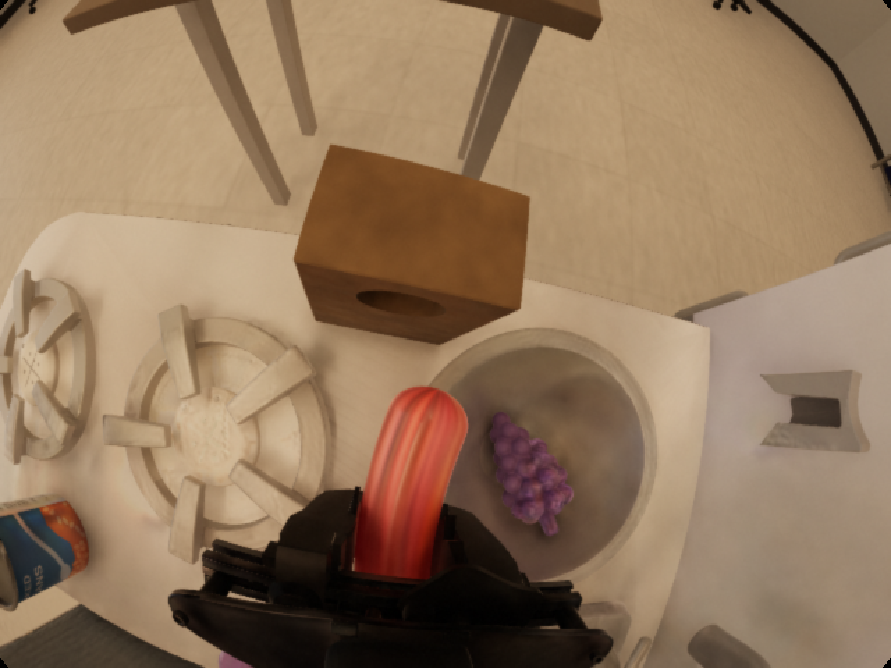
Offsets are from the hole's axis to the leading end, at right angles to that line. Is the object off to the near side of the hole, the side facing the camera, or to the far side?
near

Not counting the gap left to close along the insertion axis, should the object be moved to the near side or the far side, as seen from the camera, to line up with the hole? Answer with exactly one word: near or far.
far

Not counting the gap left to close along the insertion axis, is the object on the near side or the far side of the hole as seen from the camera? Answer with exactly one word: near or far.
near

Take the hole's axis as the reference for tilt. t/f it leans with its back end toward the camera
false

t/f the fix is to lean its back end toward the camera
true

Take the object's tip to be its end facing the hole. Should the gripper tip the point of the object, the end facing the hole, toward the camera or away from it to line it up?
Away from it

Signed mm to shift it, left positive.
13.6 mm

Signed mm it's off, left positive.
-13.6 mm

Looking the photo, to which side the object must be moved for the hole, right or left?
Left
